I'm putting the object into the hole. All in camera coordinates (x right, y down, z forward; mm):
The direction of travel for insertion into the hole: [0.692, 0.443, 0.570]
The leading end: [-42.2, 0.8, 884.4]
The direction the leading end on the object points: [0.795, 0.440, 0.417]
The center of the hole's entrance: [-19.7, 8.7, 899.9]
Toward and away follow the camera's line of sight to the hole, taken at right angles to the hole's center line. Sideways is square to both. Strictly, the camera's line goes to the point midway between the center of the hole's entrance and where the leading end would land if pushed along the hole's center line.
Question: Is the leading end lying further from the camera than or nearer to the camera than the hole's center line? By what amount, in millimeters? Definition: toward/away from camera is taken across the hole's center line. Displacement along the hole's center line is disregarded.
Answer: 0.7 mm further

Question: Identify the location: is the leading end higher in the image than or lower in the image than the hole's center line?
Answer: lower

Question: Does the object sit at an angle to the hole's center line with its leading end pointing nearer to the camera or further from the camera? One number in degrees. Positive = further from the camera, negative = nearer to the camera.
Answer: -10
